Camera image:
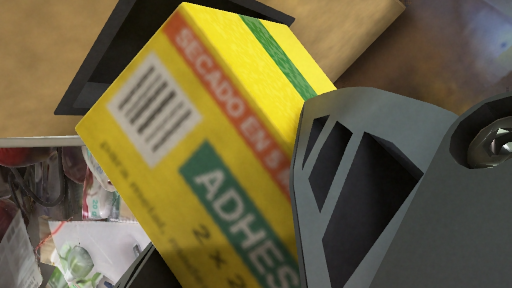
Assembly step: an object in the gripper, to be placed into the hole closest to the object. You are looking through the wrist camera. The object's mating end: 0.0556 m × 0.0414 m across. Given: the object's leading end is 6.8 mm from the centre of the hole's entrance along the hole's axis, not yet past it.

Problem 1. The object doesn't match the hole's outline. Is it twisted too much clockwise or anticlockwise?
clockwise

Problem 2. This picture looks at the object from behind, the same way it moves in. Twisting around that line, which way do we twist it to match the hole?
Counterclockwise.

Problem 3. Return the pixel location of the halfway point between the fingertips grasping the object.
(275, 177)

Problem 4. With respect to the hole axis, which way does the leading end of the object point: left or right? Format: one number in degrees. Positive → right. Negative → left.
-1

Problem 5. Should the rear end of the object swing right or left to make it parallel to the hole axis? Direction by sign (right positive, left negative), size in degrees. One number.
-1

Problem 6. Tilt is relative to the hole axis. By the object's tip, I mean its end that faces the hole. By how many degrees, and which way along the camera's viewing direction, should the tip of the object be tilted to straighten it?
12° away from the camera

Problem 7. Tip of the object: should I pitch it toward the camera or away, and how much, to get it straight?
Away, 12°

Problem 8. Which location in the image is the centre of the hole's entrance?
(190, 60)

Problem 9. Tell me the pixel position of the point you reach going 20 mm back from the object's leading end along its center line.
(237, 125)

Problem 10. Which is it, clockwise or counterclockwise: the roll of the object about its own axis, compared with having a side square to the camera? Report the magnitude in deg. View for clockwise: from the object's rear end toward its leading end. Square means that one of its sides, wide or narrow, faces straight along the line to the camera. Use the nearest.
27° counterclockwise

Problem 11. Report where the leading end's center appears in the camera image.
(192, 67)

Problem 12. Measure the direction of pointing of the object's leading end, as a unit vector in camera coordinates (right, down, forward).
[-0.60, -0.79, 0.13]

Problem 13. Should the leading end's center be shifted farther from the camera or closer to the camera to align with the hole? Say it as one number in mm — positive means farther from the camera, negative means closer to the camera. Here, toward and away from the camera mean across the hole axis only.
+7

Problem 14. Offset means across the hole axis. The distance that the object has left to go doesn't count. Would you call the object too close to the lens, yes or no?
Yes

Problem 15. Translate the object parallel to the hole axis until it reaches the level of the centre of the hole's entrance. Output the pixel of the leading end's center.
(180, 50)
